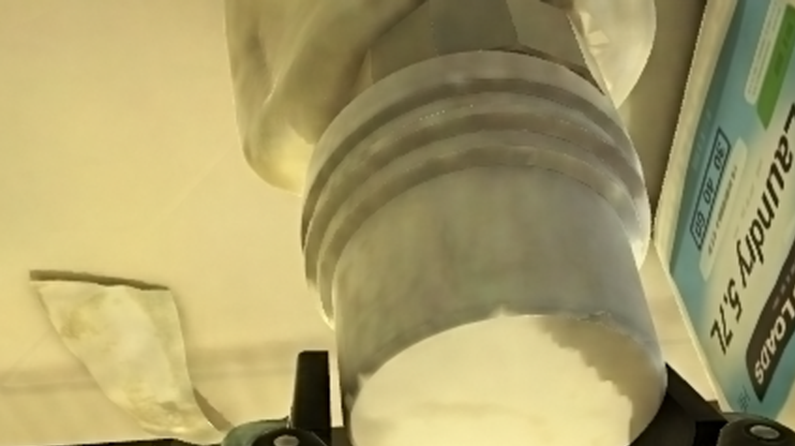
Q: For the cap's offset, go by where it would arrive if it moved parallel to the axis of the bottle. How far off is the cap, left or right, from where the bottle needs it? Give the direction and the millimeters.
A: 5 mm left

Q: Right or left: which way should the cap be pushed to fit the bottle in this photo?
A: It should be pushed to the right.

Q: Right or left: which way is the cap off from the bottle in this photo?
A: It's off to the left.

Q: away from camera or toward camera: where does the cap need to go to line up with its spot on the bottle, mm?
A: away from camera, 3 mm
